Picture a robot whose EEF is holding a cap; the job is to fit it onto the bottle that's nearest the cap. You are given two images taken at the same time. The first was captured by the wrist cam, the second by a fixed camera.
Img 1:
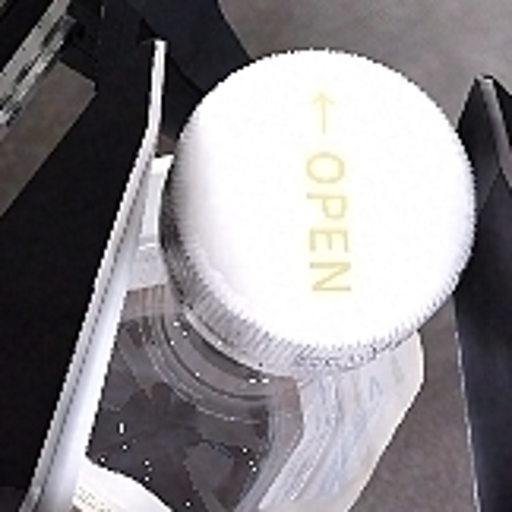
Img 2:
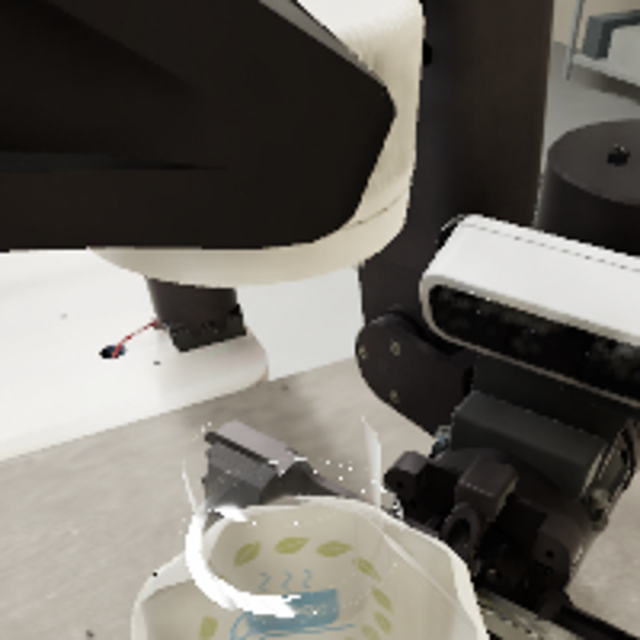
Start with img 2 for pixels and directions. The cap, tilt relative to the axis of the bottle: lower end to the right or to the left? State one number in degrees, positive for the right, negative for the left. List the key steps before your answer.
Lower end at (242, 203)
10 mm back along its center line: (229, 72)
If it were straight, that would be at (223, 71)
The difference has a component of 6.2 px to the right
At about 12.68 px/mm, that's 6.2 / 12.68 = 0.5 mm
Its back end leans asin(0.5 / 10) = 3° that way, so its lower end points to the left
=> -3
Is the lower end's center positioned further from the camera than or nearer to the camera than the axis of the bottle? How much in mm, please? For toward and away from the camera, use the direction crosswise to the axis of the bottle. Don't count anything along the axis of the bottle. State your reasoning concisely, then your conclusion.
Img 2: lower end at (242, 203), bottle at (282, 454)
Img 1: lower end at (300, 235), bottle at (268, 284)
Let g be the gap along the axis, d the offset away from img 2's camera, and s the offset to the right in img 2
s ≈ -0.5 mm
In img 2 it looks 22.8 mm out along the axis: 0.76 g + 0.65 d = 22.8
In img 1 it looks 6.1 mm out along the axis: 0.24 g - 0.74 d + 0.63 s = 6.1
Solving: g = 29.3 mm, d = 0.8 mm
=> 0.8 mm further
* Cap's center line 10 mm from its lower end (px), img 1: (319, 205)
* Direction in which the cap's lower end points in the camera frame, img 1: [-0.20, 0.39, 0.90]
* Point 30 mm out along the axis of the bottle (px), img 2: (246, 198)
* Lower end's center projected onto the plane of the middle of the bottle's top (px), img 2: (278, 450)
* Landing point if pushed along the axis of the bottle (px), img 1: (262, 289)
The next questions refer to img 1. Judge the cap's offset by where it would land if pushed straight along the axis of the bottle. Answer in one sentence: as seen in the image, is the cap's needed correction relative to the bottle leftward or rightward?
Its needed correction is rightward.
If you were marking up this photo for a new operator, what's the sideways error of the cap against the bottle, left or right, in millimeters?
Left, 0.7 mm
